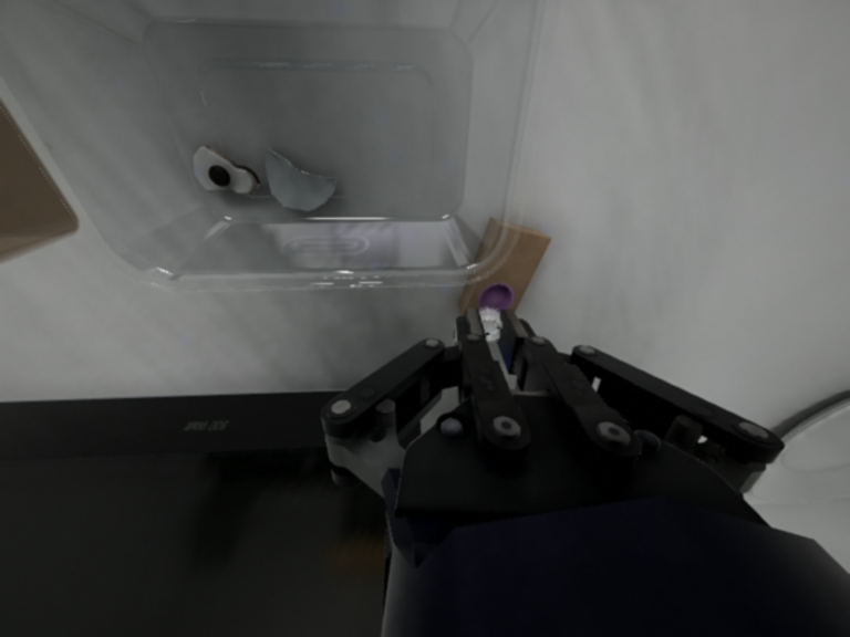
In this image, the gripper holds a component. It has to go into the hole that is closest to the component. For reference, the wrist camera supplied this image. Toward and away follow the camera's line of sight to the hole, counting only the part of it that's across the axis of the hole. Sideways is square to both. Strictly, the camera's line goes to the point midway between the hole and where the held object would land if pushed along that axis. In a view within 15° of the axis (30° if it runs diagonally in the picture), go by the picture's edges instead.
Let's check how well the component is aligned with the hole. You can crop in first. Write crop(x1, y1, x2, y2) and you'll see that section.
crop(430, 240, 550, 360)
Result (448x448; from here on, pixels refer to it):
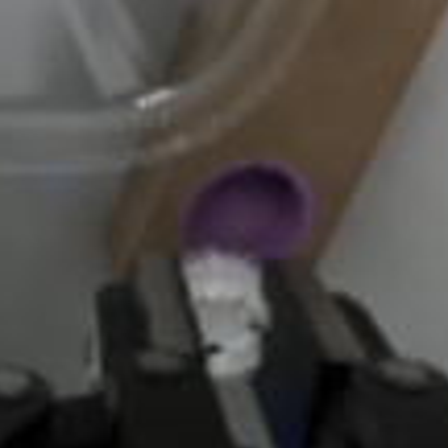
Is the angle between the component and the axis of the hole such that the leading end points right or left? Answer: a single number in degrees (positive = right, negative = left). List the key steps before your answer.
Leading end at (215, 294)
10 mm back along its center line: (218, 331)
If it were straight, that would be at (232, 328)
The difference has a component of 13.9 px left
At about 6.54 px/mm, that's 13.9 / 6.54 = 2.1 mm
Its back end leans asin(2.1 / 10) = 12° that way, so its leading end points right
Final answer: +12
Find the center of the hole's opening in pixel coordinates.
(244, 221)
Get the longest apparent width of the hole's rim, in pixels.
126
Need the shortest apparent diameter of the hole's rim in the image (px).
101
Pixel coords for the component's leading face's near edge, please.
(191, 249)
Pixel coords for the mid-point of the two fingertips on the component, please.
(213, 313)
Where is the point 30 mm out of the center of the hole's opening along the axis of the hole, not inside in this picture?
(301, 315)
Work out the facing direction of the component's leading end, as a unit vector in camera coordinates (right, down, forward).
[0.14, -0.58, 0.80]
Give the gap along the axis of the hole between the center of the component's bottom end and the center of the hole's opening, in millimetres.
15.6
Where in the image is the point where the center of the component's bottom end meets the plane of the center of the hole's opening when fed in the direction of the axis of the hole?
(192, 247)
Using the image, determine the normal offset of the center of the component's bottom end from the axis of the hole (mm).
9.9
